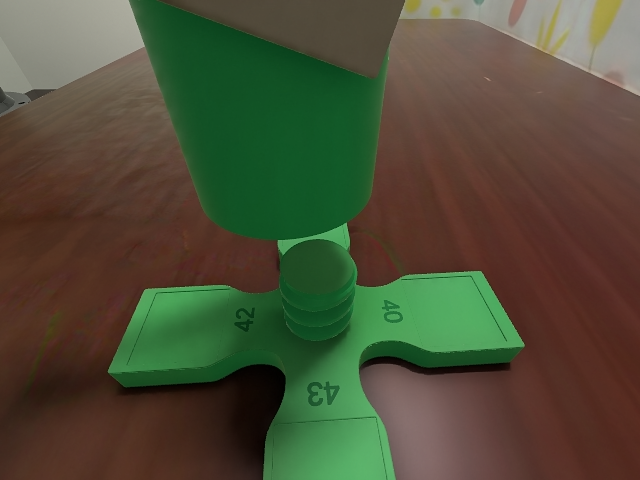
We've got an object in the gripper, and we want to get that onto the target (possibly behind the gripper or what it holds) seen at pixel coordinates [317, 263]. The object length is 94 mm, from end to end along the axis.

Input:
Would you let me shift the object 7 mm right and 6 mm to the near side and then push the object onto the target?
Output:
Yes. It's already straight, so go ahead.

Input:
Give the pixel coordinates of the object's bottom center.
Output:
(287, 182)

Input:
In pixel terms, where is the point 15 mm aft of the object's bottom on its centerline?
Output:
(280, 122)

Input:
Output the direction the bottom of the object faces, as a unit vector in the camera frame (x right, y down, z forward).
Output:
[0.01, 0.73, 0.68]

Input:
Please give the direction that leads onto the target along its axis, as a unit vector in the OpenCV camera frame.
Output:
[0.01, 0.73, 0.69]

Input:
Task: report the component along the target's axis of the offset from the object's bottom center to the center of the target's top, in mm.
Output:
25

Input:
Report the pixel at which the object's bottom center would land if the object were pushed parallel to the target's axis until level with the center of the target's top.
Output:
(294, 251)

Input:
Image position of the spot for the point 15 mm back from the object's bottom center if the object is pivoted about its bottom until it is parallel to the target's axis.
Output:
(281, 122)
